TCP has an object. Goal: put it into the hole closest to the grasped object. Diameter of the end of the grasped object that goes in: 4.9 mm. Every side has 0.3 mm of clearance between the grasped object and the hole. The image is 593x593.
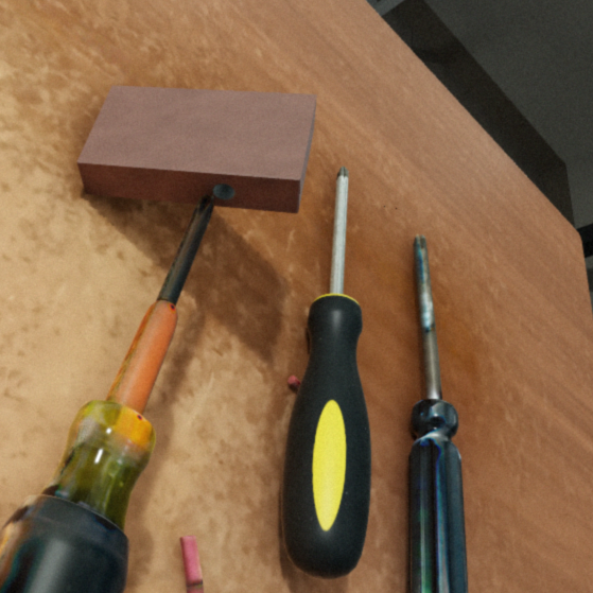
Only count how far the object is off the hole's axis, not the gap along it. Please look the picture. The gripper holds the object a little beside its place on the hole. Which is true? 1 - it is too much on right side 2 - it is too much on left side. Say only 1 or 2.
2
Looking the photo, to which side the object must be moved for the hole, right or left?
Right
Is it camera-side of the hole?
No.
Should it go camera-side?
Yes.
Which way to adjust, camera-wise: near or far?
Near.
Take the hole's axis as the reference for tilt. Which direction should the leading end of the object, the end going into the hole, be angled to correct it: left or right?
left
